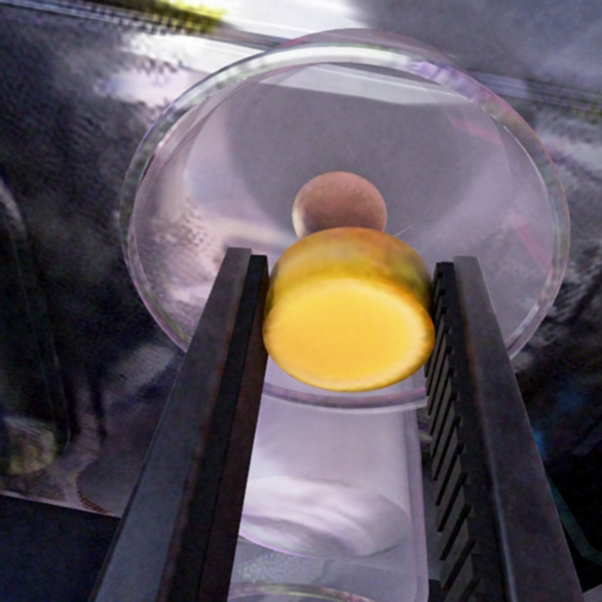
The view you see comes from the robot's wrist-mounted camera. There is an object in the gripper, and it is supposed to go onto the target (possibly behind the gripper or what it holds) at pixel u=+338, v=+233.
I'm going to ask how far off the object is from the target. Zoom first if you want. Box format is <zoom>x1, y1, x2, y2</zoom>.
<zoom>240, 100, 510, 370</zoom>
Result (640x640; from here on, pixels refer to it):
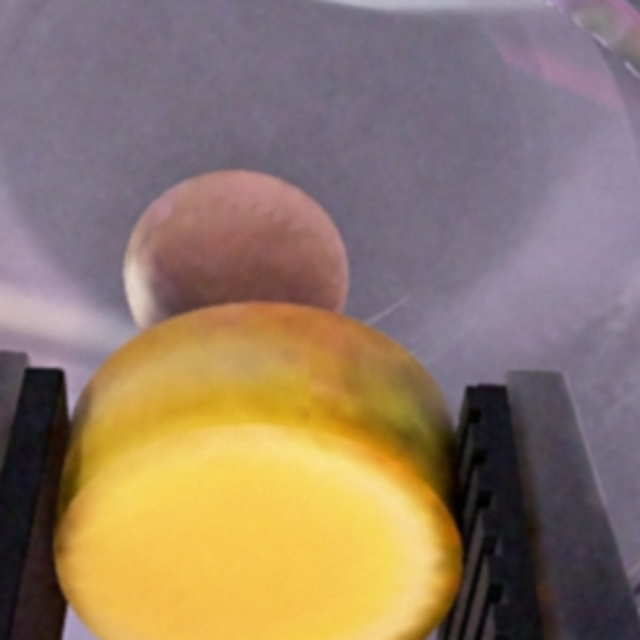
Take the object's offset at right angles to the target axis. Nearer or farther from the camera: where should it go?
farther
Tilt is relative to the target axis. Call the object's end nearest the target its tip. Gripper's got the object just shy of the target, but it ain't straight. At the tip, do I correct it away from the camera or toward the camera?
Away
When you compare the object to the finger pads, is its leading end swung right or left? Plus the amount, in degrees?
1° right
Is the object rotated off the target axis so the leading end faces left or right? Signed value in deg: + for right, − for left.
0
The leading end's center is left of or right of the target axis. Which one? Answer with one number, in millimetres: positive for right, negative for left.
3.6
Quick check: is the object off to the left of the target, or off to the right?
It's off to the right.
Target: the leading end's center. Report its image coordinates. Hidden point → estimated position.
[259, 448]
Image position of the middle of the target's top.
[233, 318]
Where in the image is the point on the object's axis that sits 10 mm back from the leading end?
[253, 533]
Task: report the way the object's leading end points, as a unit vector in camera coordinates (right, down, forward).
[0.11, -0.69, 0.72]
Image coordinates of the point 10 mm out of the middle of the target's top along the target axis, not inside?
[226, 376]
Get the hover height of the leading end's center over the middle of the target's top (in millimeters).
29.2
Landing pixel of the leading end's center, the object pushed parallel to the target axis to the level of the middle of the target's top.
[273, 259]
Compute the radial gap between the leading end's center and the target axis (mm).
8.4
